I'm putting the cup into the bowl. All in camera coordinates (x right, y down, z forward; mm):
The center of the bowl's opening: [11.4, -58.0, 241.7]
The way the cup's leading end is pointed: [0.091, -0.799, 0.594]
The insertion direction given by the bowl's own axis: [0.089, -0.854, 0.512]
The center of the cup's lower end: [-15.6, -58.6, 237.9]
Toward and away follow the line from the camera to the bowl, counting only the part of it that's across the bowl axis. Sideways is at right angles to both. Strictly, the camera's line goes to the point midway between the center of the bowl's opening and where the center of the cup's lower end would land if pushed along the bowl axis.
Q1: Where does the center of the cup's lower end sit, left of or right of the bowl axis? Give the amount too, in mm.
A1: 27 mm left

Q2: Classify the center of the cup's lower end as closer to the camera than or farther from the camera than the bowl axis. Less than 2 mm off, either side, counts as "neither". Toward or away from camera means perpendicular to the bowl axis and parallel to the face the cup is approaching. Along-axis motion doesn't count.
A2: neither

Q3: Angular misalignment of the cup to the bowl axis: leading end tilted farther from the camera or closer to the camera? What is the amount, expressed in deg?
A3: 6° farther
